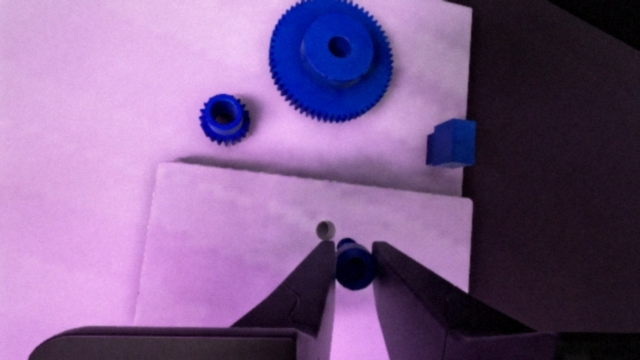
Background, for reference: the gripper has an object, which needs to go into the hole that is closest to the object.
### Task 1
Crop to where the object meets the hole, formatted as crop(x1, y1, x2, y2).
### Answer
crop(300, 170, 420, 290)
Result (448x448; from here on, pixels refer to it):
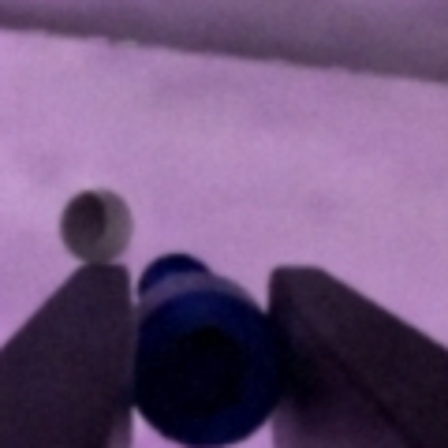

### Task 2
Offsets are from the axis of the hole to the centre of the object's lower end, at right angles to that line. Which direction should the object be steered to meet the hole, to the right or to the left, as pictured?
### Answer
It should be steered to the left.

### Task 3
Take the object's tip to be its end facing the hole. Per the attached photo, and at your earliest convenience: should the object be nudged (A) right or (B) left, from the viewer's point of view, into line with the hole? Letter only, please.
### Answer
B

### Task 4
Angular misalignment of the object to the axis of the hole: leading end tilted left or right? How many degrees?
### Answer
Right, 12.4°

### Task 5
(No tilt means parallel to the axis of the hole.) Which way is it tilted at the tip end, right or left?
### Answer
right

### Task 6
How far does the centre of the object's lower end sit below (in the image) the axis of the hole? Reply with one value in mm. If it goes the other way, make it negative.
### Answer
5

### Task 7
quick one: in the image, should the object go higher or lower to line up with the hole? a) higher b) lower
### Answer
a

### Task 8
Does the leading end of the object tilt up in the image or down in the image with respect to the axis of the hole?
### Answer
Up

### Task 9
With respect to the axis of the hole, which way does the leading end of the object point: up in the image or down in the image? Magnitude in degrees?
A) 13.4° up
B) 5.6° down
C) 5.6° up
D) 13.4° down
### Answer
C

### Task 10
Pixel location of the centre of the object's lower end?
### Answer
(176, 293)

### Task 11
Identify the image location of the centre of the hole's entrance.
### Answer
(97, 225)

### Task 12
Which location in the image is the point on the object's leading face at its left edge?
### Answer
(135, 292)

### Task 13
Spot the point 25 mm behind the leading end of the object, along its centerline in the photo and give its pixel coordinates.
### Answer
(199, 357)

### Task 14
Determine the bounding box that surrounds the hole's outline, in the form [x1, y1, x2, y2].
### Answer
[61, 188, 132, 263]

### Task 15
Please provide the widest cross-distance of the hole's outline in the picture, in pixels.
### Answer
75 px

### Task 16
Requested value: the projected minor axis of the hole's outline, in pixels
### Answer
71 px

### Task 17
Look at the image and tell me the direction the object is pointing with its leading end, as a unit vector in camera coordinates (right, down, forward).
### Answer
[0.00, -0.01, 1.00]

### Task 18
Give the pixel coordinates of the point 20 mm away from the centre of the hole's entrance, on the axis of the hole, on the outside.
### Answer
(140, 237)

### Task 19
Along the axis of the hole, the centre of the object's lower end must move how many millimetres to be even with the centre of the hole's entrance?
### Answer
Unclear from nearly end-on: probably 15 to 32 mm. A side view would help.

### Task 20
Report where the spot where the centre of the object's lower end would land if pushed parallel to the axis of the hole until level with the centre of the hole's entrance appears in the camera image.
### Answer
(111, 267)
